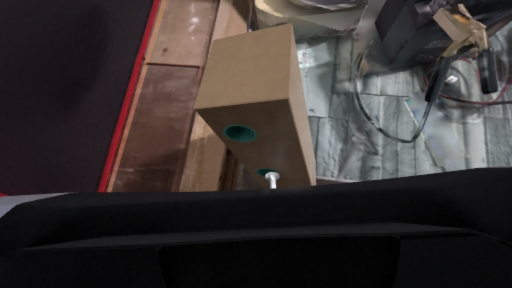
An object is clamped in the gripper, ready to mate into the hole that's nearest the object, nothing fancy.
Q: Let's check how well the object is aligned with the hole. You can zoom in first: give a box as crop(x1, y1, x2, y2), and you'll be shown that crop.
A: crop(210, 120, 310, 220)
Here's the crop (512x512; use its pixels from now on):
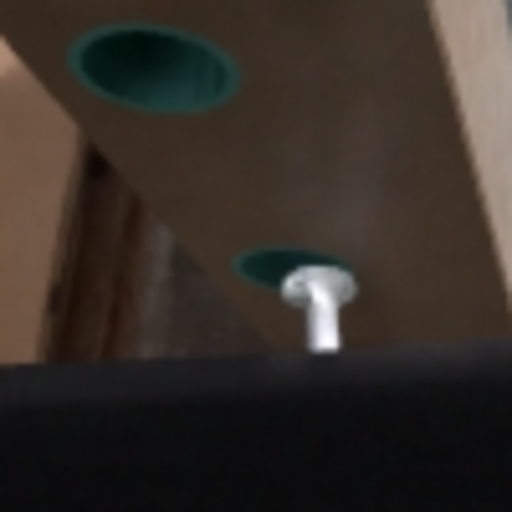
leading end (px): (318, 283)
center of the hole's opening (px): (292, 270)
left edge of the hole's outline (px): (239, 266)
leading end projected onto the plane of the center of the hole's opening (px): (319, 271)
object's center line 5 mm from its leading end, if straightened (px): (315, 318)

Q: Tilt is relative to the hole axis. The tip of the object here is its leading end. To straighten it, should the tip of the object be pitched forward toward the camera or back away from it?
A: The tip should be pitched forward toward the camera.

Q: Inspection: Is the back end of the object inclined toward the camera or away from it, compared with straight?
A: The back end is inclined 8° toward the camera.
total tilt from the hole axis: 11°
